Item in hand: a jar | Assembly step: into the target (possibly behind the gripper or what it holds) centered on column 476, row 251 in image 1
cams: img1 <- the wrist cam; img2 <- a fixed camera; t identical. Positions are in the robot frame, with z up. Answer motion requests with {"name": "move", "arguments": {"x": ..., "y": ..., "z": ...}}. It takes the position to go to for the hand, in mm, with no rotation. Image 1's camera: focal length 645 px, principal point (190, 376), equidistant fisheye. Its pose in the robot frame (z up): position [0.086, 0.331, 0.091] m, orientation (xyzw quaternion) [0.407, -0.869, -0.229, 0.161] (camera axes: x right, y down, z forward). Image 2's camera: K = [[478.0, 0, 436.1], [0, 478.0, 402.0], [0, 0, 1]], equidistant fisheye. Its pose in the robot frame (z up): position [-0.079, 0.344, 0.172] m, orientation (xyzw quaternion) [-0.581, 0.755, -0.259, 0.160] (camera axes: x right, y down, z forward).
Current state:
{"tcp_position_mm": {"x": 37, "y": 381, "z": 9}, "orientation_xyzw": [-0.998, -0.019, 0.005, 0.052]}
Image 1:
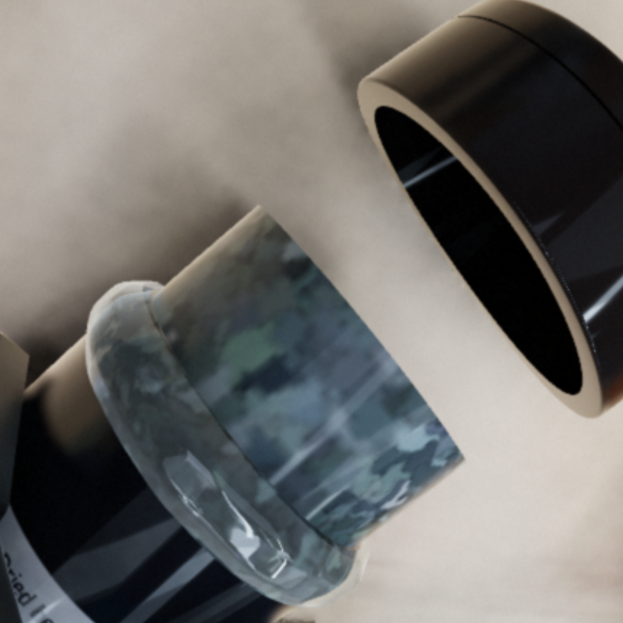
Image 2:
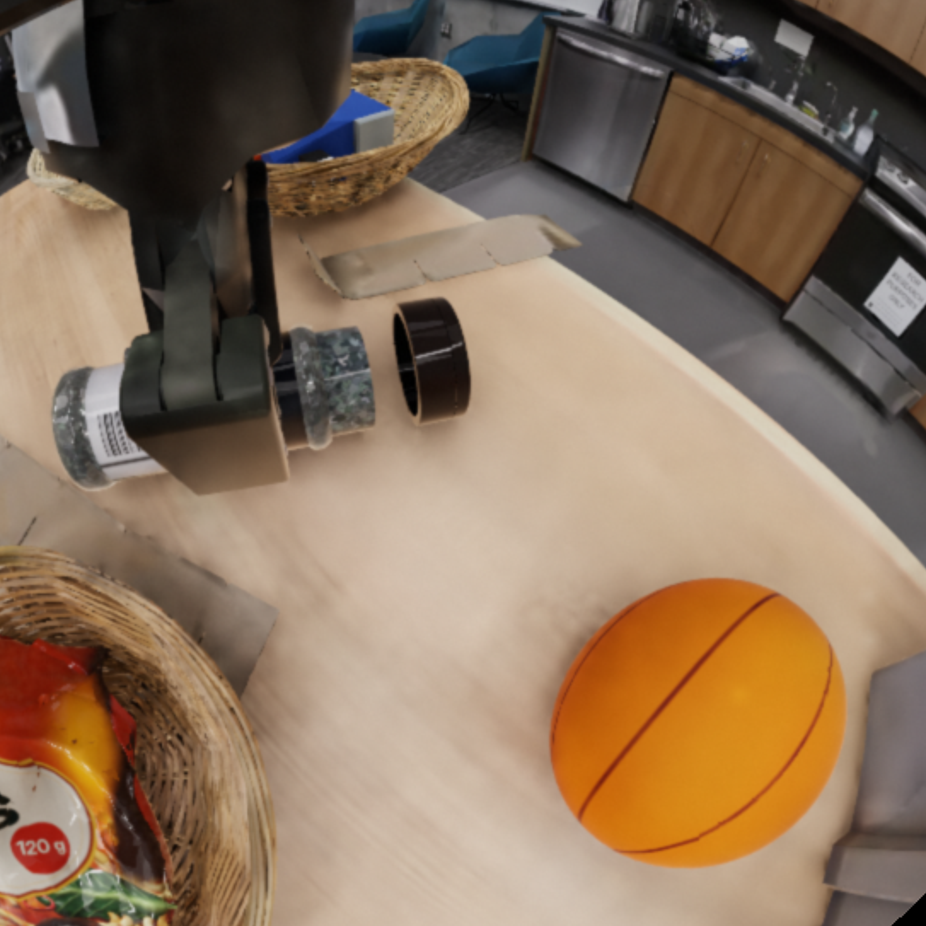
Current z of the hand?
9
